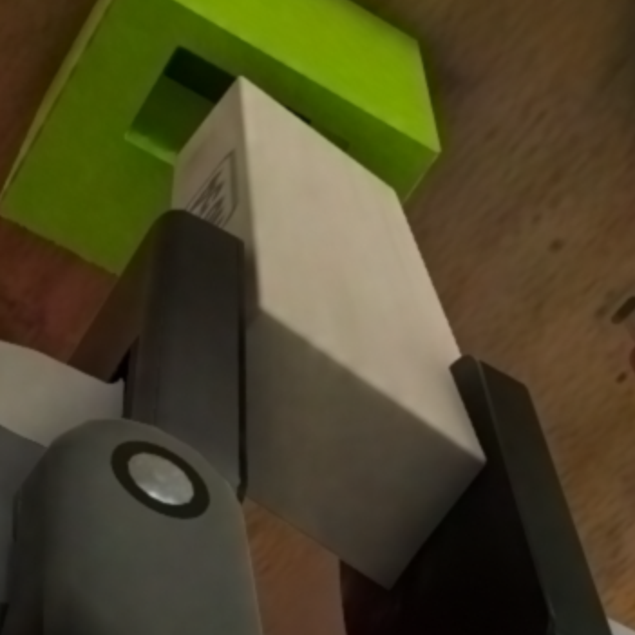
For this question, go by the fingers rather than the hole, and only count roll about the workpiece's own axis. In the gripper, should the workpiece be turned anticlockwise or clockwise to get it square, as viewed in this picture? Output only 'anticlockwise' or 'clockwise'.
anticlockwise

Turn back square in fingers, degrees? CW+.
-7°

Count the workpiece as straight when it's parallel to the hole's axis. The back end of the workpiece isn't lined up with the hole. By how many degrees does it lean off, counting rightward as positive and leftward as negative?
+3°

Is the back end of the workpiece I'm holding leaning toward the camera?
Yes.

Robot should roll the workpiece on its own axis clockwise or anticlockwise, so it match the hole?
anticlockwise

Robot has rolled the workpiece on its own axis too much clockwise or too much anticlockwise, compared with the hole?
clockwise

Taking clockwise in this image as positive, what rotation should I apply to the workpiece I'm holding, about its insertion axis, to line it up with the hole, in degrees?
-7°

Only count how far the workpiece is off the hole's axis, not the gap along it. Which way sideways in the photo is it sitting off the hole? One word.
right

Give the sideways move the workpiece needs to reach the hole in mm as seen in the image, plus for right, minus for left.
-7 mm

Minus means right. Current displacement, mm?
-7 mm

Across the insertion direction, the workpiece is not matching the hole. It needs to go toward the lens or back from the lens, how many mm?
Back from the lens, 1 mm.

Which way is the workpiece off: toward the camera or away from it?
Toward the camera, 1 mm.

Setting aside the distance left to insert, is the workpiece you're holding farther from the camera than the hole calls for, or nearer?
Nearer
